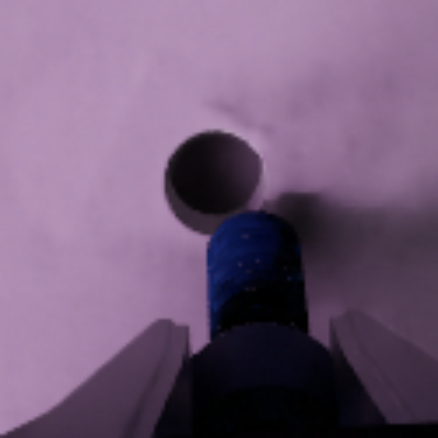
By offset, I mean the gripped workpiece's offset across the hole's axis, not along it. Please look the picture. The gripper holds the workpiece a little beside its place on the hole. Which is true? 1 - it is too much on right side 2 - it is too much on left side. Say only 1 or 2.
1
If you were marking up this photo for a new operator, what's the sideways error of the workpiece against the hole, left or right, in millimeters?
Right, 3.2 mm
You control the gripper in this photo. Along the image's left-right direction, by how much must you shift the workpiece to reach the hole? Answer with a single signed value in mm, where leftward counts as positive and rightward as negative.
+3.2 mm
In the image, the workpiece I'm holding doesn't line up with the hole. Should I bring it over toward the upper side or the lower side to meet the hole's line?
upper
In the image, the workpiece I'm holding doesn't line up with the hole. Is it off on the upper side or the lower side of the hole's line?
lower
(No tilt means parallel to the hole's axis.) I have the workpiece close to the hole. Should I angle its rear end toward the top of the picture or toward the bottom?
Top
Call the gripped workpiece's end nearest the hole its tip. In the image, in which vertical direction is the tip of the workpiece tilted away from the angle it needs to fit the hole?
Up
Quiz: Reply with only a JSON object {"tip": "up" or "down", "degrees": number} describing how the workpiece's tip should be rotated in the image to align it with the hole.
{"tip": "down", "degrees": 23}
